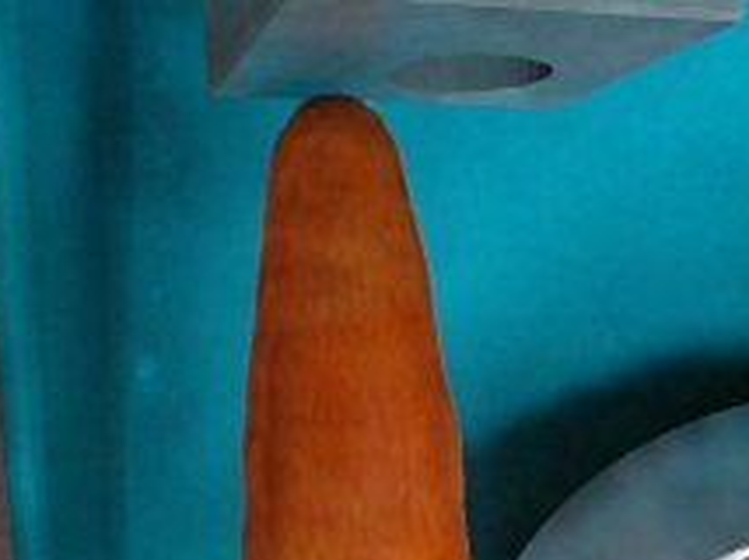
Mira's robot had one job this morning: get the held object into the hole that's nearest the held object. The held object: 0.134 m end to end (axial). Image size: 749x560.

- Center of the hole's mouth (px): [470, 74]
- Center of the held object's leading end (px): [333, 89]
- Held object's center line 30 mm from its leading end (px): [345, 475]
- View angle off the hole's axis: 78°
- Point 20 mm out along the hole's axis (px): [471, 331]
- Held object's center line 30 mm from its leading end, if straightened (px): [346, 475]
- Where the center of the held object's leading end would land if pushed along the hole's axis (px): [332, 67]

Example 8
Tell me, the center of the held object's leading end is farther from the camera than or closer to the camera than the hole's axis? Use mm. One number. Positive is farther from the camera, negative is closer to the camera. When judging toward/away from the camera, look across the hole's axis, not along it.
-4

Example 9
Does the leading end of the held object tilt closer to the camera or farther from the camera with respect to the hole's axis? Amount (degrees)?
0°
